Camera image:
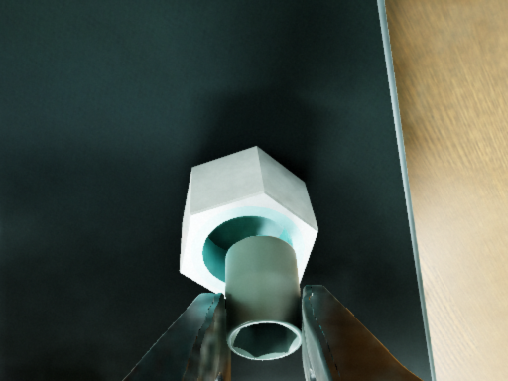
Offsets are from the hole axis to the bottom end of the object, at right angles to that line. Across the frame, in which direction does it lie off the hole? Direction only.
right

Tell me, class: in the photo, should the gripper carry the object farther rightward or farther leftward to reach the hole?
It should carry it farther leftward.

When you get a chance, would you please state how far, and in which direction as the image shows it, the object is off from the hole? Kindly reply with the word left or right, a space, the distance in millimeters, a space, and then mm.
right 2.5 mm

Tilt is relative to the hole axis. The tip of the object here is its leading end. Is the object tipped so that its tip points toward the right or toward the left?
Its tip points toward the right.

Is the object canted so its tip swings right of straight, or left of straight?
Right

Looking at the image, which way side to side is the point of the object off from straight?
Right

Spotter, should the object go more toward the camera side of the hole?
No

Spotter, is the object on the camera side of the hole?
Yes

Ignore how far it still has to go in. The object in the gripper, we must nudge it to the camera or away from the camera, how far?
Away from the camera, 2.6 mm.

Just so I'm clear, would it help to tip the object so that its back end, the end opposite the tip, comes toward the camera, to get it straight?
Yes

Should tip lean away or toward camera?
away

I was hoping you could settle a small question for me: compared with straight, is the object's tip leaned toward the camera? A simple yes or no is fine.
Yes
